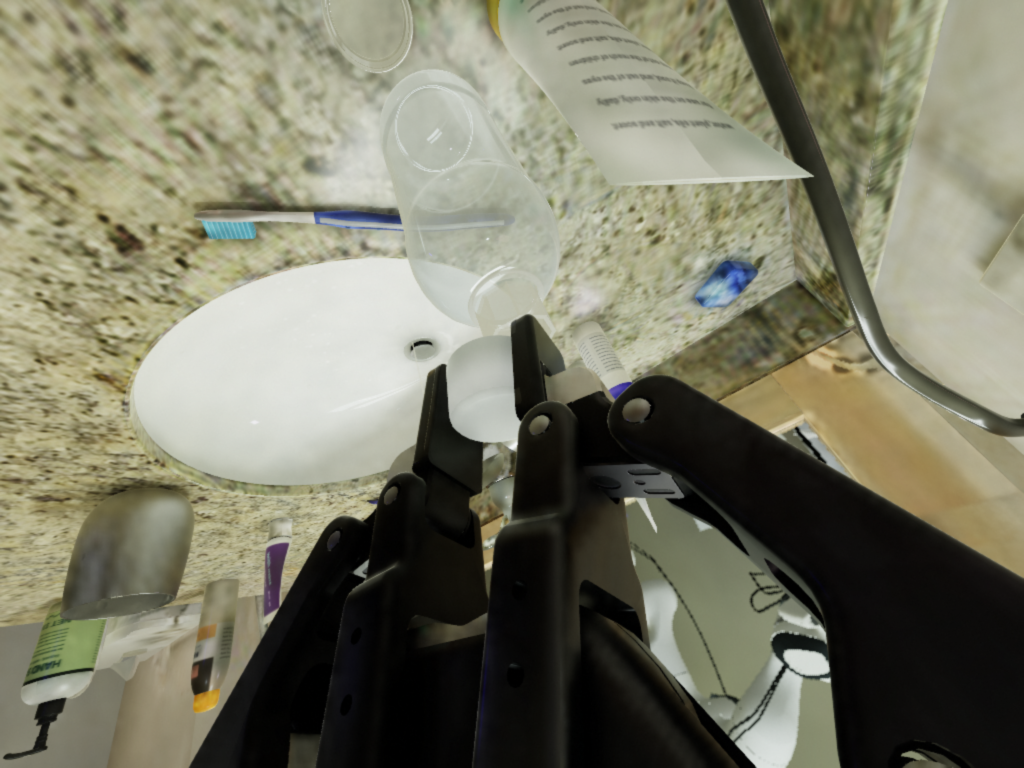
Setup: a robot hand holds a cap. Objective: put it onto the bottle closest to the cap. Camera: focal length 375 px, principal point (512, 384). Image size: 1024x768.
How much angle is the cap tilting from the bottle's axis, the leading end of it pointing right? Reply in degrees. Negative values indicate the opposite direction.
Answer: +7.4
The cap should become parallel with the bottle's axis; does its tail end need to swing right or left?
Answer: right
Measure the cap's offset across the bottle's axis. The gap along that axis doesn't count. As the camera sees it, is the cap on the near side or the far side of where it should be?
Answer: the near side
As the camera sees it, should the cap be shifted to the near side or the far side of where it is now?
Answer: the far side
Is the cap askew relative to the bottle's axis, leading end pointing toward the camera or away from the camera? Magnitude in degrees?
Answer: 6.0 deg away
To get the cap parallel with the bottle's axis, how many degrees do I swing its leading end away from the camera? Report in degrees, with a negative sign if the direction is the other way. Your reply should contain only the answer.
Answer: -6.0
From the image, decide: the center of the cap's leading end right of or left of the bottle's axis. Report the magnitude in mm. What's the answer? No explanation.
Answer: 11.9 mm left
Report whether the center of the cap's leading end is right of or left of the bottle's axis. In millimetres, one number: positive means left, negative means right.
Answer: +11.9
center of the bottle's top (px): (522, 340)
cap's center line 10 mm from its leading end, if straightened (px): (501, 394)
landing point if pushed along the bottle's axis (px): (486, 346)
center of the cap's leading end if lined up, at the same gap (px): (530, 360)
